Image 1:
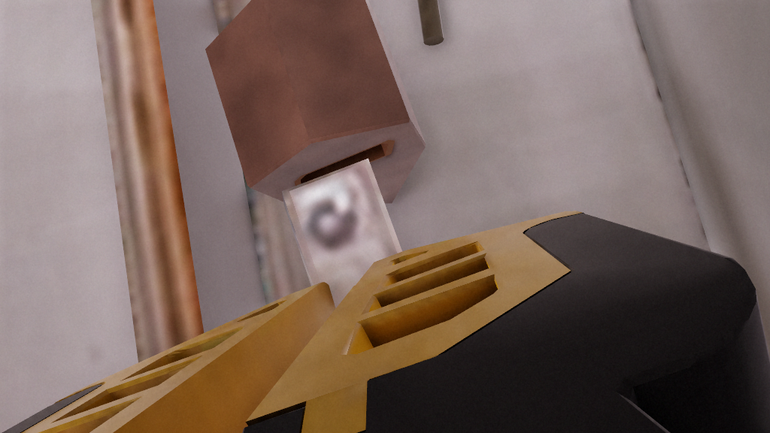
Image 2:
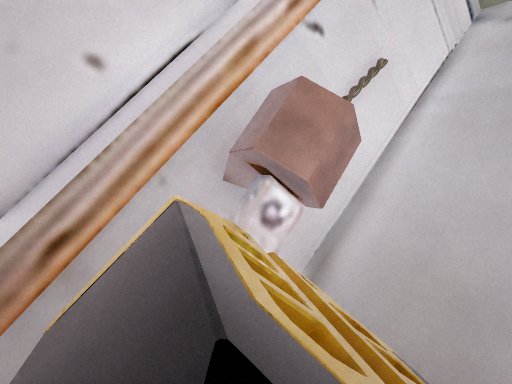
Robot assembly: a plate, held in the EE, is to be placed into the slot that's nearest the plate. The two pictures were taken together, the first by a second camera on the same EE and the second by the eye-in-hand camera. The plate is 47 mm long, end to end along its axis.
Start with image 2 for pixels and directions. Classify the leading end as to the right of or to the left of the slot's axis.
Right

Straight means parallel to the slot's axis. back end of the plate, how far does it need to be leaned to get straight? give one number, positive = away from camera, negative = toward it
-2°

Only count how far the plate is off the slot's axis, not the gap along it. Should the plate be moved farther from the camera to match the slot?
Yes

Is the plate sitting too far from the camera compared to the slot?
No

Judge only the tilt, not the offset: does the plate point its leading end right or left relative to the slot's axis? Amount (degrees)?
Right, 1 degree

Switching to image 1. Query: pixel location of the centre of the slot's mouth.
(342,166)

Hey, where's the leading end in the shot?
(322,177)

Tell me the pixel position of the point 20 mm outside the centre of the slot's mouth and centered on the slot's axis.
(378,272)

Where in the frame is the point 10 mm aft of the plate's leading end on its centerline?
(342,235)

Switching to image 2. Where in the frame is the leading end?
(284,189)

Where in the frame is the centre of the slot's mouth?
(274,180)

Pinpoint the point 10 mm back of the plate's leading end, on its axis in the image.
(265,219)

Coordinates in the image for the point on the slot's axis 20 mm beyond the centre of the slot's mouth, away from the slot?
(239,235)

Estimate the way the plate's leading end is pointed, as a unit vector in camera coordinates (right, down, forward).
[0.54, -0.82, 0.21]

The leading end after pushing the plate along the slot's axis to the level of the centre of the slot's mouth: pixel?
(291,177)

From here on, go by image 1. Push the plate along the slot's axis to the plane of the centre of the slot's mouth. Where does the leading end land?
(314,155)
